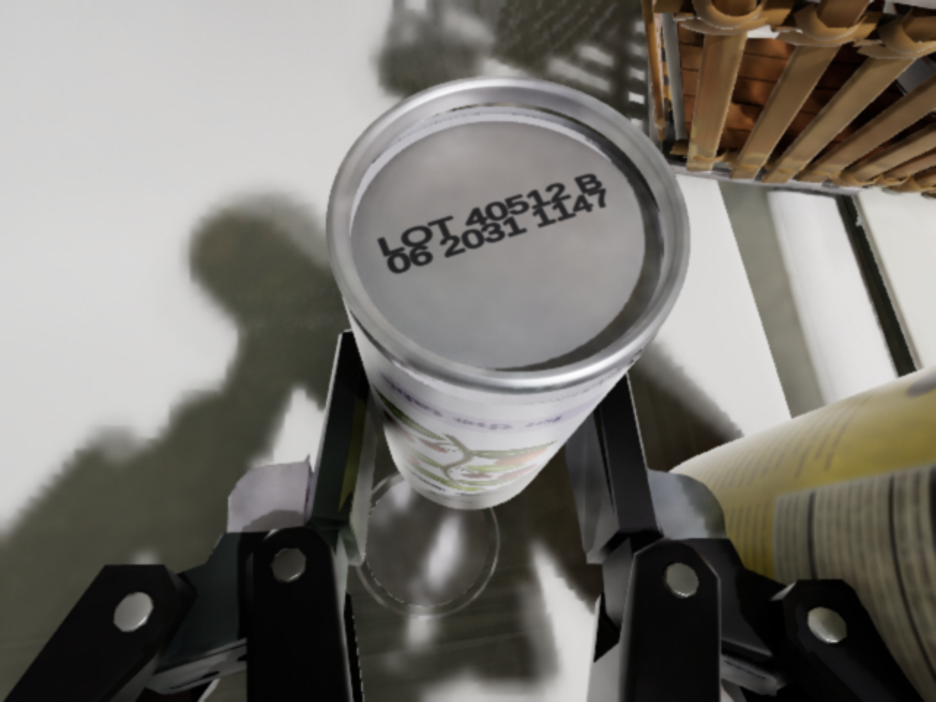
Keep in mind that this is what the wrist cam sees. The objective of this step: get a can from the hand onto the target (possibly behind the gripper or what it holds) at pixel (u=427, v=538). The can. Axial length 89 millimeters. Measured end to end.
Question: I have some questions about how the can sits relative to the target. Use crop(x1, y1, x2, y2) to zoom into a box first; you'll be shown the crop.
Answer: crop(260, 110, 830, 680)
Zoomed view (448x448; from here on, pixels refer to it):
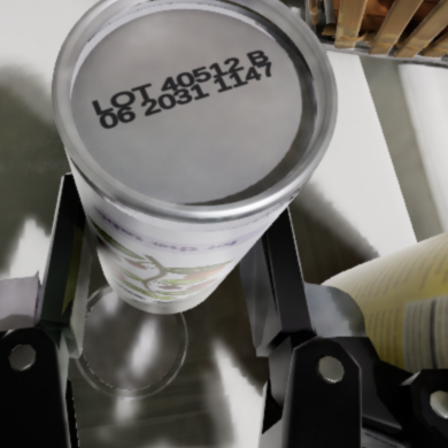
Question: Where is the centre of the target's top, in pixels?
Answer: x=131, y=336
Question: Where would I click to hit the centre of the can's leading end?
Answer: x=163, y=248
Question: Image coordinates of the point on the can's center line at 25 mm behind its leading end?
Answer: x=168, y=224
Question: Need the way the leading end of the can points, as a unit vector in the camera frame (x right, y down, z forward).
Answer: [-0.05, 0.37, 0.93]
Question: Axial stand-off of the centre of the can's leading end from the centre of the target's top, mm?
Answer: Can't tell exactly from nearly end-on: roughly 13 to 31 mm. A side view would help.
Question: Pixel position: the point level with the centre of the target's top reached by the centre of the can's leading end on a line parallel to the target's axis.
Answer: x=152, y=264
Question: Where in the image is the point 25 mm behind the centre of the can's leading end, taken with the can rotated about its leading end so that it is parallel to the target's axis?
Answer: x=178, y=226
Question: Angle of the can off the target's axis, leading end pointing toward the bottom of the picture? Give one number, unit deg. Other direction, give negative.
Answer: 1
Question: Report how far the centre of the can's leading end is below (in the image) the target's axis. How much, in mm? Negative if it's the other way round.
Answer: -25.3
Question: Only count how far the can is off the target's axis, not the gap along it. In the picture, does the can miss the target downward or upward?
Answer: It misses upward in the picture.
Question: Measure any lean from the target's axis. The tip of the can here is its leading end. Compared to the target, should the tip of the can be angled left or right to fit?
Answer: Left.
